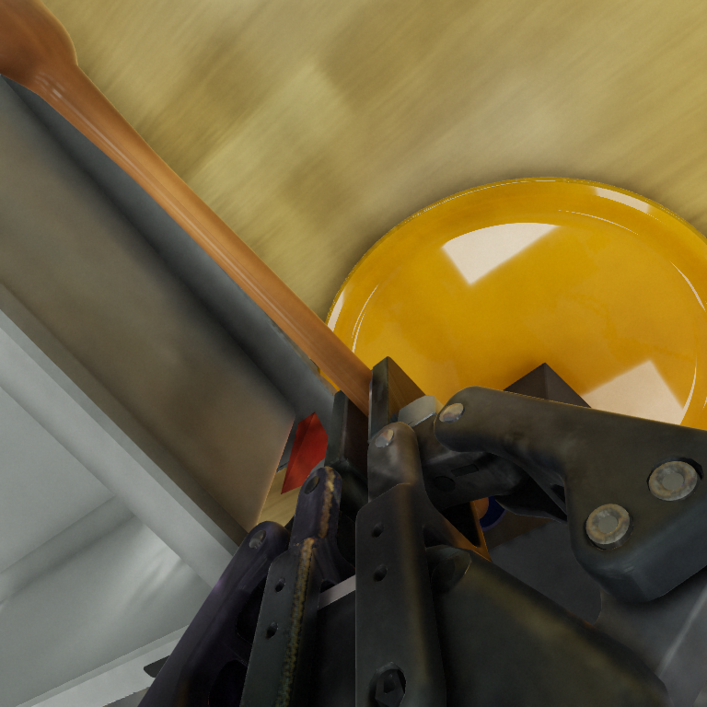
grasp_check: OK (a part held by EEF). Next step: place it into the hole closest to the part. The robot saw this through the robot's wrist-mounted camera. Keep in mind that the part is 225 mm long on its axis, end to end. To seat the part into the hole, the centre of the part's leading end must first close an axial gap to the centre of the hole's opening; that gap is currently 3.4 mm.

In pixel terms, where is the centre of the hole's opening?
(490, 504)
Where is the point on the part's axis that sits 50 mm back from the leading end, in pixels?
(387, 415)
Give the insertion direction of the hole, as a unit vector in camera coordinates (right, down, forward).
[0.73, 0.66, 0.18]
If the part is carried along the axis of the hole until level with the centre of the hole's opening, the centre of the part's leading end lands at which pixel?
(488, 515)
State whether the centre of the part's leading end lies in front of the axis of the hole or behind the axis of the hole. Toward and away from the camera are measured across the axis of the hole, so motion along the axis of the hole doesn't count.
In front
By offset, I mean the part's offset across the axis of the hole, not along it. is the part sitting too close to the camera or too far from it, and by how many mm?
too close to the camera, 3.8 mm
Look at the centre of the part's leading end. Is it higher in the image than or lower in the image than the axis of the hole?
Lower
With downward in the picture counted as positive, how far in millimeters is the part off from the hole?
+3.5 mm
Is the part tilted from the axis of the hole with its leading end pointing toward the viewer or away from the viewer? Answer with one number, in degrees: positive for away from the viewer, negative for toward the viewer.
+9.8
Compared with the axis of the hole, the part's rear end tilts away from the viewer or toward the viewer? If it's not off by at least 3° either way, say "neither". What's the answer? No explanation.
Toward
